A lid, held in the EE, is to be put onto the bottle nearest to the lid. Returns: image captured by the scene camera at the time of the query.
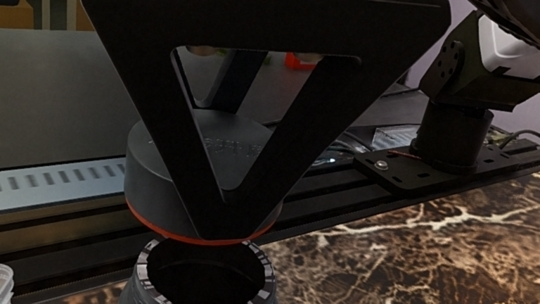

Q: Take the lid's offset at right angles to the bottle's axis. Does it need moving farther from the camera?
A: No.
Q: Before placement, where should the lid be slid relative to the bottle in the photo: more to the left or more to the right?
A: It should be slid more to the right.
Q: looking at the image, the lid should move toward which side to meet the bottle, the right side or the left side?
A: the right side
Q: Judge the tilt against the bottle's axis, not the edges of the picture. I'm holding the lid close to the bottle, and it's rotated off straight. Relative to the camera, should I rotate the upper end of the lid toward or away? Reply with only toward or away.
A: away
